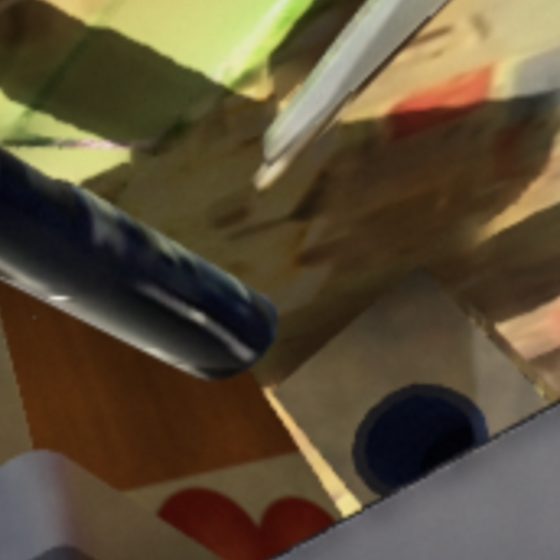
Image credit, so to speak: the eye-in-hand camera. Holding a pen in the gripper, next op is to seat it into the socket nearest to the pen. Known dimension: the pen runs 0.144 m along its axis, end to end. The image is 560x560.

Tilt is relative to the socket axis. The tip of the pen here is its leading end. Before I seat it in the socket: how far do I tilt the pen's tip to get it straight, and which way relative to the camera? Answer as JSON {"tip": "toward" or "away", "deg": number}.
{"tip": "away", "deg": 7.4}
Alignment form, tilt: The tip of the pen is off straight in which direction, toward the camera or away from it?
The tip is off straight by 7.4° toward the camera.
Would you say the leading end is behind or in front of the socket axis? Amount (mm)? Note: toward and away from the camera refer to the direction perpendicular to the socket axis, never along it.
2.6 mm behind
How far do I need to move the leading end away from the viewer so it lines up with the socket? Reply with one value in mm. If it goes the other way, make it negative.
-2.6
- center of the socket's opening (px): (418, 443)
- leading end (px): (235, 338)
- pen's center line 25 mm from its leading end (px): (145, 286)
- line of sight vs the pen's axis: 32.2°
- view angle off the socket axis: 18.6°
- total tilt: 7.4°
